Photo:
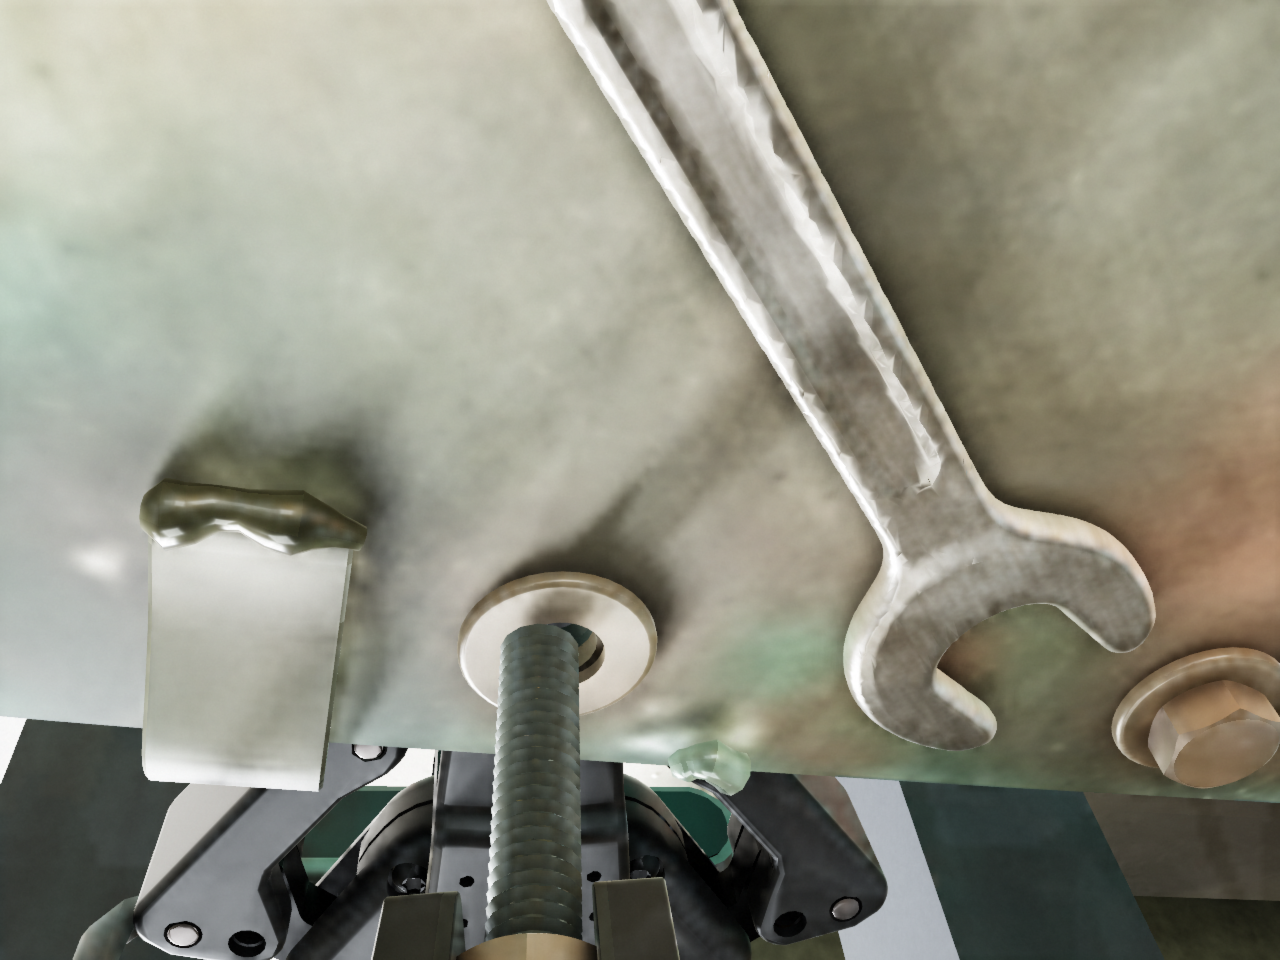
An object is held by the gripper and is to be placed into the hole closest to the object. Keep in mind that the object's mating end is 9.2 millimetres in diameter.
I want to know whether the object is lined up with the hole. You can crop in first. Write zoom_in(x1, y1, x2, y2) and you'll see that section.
zoom_in(390, 450, 830, 890)
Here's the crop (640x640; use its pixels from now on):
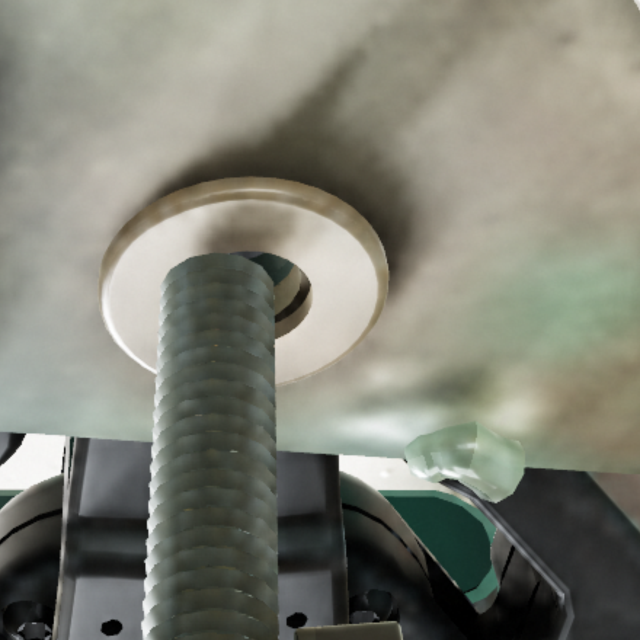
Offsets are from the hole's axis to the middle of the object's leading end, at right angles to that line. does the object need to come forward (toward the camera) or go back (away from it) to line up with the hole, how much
back, 3.3 mm
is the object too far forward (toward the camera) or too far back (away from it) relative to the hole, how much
too far forward, 3.3 mm
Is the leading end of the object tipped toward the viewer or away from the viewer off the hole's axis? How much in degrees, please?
Toward, 1°
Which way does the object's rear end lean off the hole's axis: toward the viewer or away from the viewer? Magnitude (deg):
Away, 1°
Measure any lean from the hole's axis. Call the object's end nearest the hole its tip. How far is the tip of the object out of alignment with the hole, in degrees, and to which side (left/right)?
3 degrees, right
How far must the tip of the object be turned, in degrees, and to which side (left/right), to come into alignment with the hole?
3 degrees, left
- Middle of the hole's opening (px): (245, 299)
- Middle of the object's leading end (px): (217, 285)
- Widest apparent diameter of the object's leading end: 114 px
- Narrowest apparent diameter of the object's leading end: 77 px
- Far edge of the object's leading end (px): (220, 324)
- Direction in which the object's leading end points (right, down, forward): [-0.05, -0.63, 0.78]
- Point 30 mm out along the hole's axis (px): (266, 619)
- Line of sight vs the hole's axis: 46°
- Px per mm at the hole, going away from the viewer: 8.5
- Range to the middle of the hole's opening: 14.2 cm
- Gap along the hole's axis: 1.5 mm
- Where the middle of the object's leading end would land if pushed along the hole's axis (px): (217, 272)
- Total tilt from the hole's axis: 3°
